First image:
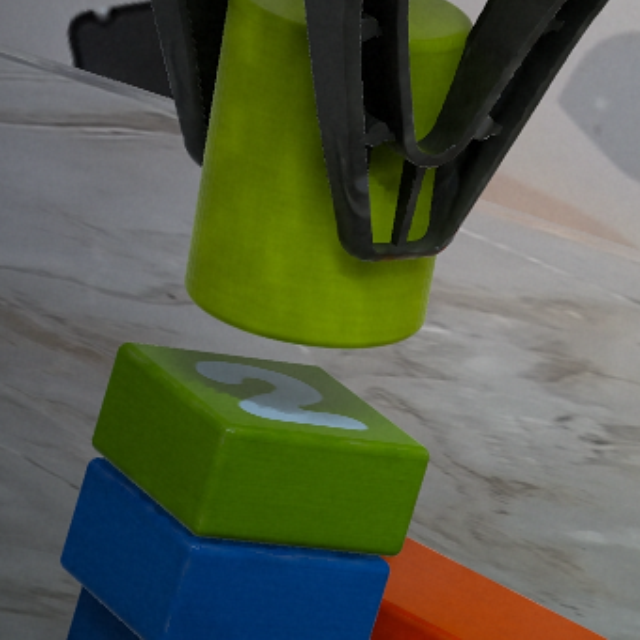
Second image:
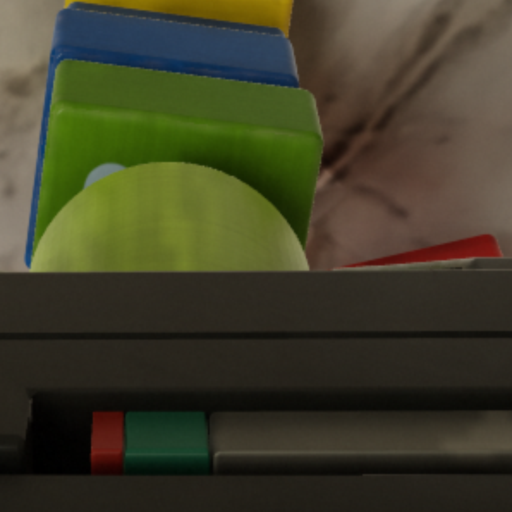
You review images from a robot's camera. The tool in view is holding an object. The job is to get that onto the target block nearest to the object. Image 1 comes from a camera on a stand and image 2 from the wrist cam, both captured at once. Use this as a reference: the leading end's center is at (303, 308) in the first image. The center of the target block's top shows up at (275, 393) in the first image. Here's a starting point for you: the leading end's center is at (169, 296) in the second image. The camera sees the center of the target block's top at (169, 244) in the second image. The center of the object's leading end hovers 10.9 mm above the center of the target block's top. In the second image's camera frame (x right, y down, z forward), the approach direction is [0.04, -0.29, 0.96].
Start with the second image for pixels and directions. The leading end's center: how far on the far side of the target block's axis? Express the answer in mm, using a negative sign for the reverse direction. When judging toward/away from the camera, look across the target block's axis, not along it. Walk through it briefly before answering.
The second image: leading end at (169, 296), target block at (169, 244)
The first image: leading end at (303, 308), target block at (275, 393)
Let g be the gap along the axis, d the offset away from the second image's camera, and s the offset to the right in the second image
s ≈ -0.1 mm
In the second image it looks 5.1 mm out along the axis: 0.45 g + 0.89 d = 5.1
In the first image it looks 10.5 mm out along the axis: 0.97 g + 0.17 d + 0.19 s = 10.5
Solving: g = 10.8 mm, d = 0.3 mm
Answer: 0.3
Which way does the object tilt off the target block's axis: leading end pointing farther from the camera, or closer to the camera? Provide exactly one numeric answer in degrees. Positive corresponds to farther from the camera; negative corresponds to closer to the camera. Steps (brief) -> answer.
If it were straight, the object would be seen about 28° from end-on
It's seen about 20° from end-on
Its back end leans 28 - 20 = 8° closer to the camera, so its leading end points farther from the camera
Answer: 8
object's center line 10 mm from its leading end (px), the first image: (316, 227)
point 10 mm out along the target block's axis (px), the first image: (299, 314)
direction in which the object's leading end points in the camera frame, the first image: [-0.17, 0.94, 0.30]
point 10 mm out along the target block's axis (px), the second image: (170, 290)
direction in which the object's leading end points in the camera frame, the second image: [0.04, -0.15, 0.99]
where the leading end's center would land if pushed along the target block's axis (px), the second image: (168, 246)
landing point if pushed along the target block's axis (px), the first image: (277, 394)
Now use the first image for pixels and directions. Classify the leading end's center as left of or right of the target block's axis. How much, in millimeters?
0.2 mm right
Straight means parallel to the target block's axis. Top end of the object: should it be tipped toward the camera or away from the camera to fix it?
away
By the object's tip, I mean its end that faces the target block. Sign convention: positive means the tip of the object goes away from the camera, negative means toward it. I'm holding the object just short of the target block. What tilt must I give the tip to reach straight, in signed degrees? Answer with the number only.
-5
